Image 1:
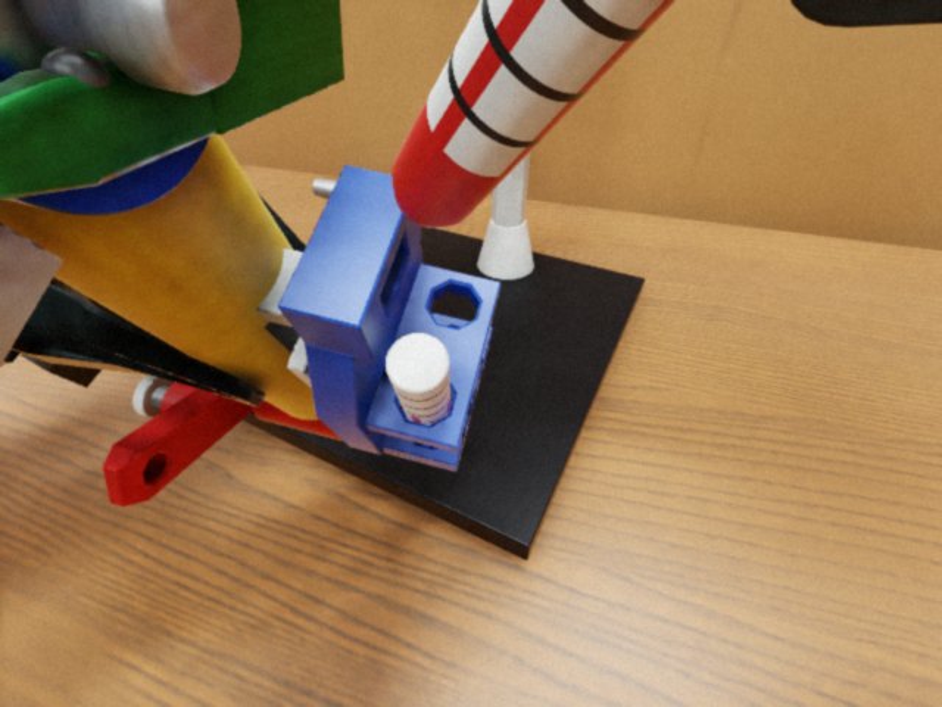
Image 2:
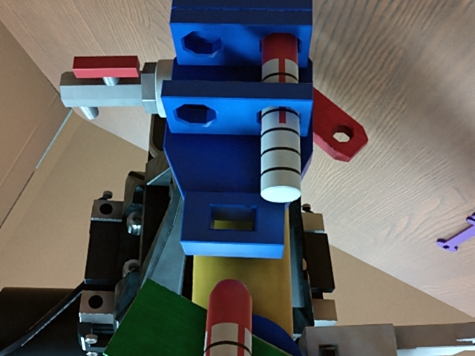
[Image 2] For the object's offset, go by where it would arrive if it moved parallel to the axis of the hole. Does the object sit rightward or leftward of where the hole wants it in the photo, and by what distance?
Rightward, 10 mm
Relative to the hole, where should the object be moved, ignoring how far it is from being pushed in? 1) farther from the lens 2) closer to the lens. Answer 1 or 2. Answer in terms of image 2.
1
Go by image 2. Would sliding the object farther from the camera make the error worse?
No
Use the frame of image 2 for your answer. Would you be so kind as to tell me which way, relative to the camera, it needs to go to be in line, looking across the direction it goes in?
Away from the camera
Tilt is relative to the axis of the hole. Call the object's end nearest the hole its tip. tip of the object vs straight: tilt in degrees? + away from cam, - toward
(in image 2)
+26.8°
